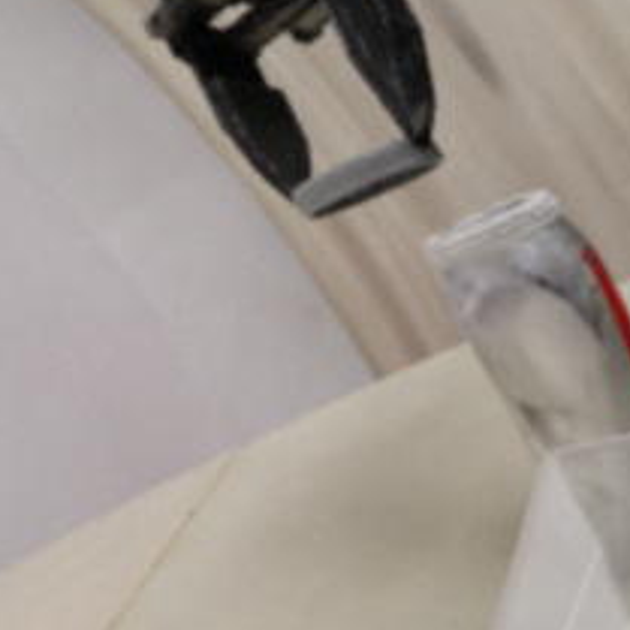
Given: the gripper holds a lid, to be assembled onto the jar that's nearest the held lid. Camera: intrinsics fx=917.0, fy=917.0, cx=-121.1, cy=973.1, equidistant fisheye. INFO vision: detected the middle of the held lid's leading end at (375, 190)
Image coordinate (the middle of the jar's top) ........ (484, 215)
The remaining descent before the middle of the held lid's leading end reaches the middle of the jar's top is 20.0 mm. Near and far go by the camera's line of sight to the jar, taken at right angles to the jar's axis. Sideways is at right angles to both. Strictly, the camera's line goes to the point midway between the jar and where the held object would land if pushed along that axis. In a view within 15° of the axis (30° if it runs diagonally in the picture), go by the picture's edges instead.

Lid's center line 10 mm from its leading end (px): (357, 162)
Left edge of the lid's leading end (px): (306, 221)
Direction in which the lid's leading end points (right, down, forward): [0.55, 0.75, 0.38]
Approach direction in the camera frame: [0.63, 0.67, 0.38]
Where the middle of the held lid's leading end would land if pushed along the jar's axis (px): (412, 245)
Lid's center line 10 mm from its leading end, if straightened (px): (355, 163)
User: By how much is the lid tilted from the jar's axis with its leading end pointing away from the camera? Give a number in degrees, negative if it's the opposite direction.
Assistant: -5
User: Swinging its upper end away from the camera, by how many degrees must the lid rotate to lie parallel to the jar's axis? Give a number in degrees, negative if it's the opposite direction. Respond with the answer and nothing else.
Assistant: -5
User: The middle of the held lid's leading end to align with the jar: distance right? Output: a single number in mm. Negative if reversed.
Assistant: +25.6
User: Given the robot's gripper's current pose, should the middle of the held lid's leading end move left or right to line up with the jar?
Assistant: Right
